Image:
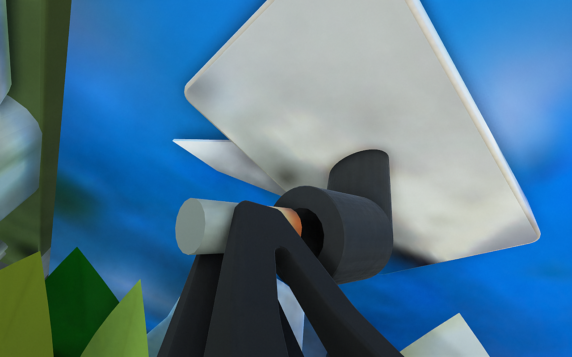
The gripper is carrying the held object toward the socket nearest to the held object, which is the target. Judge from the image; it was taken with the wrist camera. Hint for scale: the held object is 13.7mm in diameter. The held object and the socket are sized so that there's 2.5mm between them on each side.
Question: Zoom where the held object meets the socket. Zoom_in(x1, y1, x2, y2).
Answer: zoom_in(140, 100, 340, 300)
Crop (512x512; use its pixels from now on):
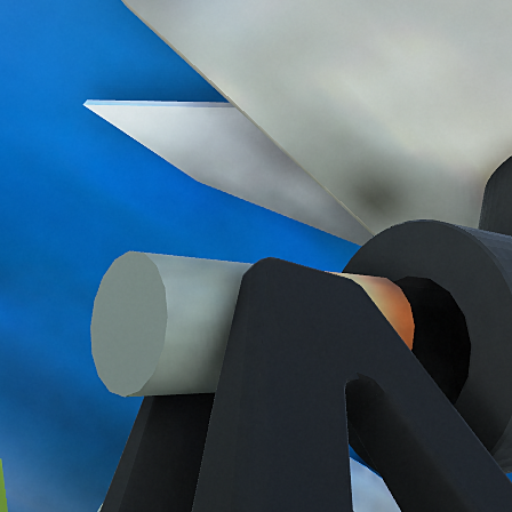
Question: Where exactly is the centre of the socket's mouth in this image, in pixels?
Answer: [410, 349]
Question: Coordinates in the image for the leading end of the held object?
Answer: [372, 329]
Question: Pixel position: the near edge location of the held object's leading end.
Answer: [414, 330]
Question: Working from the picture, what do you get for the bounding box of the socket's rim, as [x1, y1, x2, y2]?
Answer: [358, 276, 470, 424]
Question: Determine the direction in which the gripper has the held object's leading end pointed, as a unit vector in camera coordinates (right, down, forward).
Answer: [0.67, 0.14, 0.73]
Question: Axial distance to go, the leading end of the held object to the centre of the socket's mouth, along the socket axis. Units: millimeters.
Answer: 3.6 mm
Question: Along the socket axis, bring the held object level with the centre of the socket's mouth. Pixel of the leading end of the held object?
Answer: [390, 330]
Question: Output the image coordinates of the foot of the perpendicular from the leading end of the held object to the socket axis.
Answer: [392, 349]
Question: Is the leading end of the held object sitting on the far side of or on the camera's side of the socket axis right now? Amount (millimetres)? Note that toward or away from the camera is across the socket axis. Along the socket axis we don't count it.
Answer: 3.5 mm to the far side
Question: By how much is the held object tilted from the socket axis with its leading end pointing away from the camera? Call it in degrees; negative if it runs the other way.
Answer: 0
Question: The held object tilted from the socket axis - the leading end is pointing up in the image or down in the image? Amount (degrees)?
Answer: 0°
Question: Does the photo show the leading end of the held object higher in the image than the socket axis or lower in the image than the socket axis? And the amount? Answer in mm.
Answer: 2.4 mm higher
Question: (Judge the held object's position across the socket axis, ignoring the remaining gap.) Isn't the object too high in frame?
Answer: Yes
